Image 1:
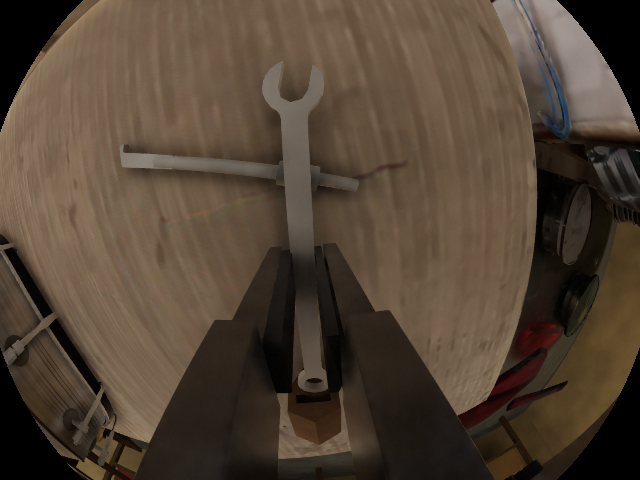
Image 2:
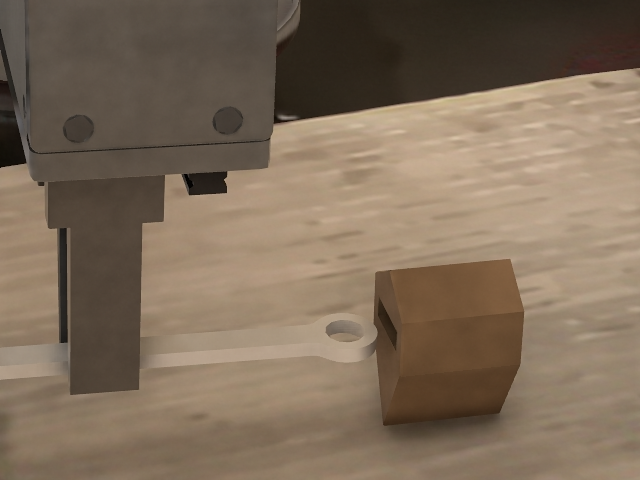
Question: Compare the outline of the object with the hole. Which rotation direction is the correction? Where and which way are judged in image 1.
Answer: Counterclockwise
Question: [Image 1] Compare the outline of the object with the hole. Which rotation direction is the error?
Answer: Clockwise
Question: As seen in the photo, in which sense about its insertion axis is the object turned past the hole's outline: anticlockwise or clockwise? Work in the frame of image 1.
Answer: clockwise
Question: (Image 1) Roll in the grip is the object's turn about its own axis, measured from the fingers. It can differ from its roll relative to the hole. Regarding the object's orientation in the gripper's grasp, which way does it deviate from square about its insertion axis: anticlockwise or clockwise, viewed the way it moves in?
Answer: Clockwise
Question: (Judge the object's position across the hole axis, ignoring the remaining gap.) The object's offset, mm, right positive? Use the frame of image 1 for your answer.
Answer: 2 mm
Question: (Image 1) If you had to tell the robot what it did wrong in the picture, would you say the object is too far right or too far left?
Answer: I'd say it's too far right.
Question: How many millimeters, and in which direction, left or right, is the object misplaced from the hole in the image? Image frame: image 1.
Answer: 2 mm, right
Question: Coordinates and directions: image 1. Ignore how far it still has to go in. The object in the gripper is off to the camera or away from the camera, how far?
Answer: Away from the camera, 4 mm.
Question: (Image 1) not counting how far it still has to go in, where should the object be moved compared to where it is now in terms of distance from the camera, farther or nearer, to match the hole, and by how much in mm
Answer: nearer, 4 mm
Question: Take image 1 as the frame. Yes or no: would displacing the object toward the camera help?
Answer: Yes
